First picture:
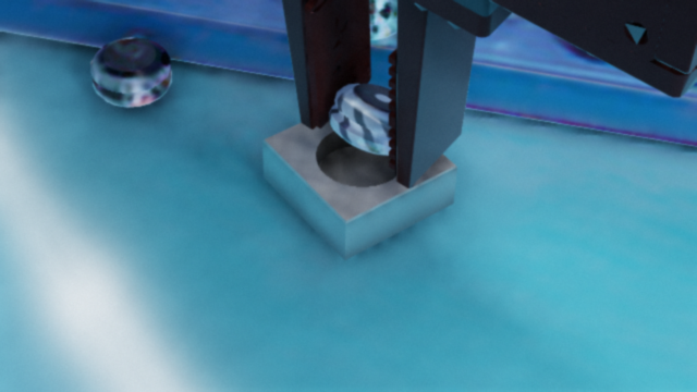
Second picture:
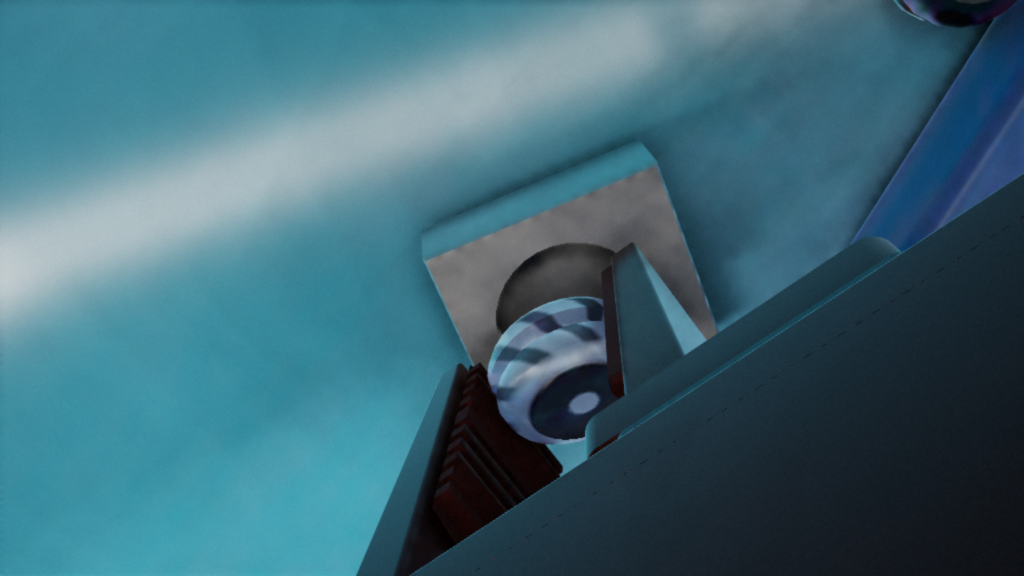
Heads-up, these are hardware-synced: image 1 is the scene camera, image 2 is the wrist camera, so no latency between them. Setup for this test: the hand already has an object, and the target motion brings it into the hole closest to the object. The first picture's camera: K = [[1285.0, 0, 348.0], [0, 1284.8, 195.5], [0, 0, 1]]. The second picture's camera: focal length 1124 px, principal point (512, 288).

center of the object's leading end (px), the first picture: (367, 139)
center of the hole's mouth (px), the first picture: (361, 155)
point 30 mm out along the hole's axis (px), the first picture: (364, 63)
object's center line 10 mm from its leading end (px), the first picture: (380, 105)
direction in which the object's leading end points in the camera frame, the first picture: [-0.33, 0.84, 0.43]
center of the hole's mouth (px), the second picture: (573, 315)
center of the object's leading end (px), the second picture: (557, 341)
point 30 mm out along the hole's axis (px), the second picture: (607, 407)
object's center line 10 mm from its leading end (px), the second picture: (579, 392)
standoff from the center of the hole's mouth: 8 mm
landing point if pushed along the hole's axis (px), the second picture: (550, 319)
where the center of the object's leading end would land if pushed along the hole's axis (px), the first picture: (366, 164)
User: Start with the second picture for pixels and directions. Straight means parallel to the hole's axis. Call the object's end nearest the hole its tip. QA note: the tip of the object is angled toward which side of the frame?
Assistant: Left
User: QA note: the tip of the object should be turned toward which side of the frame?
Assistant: Right
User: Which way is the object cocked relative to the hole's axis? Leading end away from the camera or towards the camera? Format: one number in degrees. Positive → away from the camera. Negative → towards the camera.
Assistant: -24.5
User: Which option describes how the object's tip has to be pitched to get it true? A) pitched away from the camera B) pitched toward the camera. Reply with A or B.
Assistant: A
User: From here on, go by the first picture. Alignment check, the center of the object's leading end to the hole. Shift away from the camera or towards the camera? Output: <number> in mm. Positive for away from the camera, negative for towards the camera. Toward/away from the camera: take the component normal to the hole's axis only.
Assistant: 3
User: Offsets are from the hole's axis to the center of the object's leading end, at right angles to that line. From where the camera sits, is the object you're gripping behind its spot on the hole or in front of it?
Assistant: In front
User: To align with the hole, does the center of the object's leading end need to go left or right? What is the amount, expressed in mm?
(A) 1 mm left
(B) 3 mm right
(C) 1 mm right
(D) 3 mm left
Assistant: A
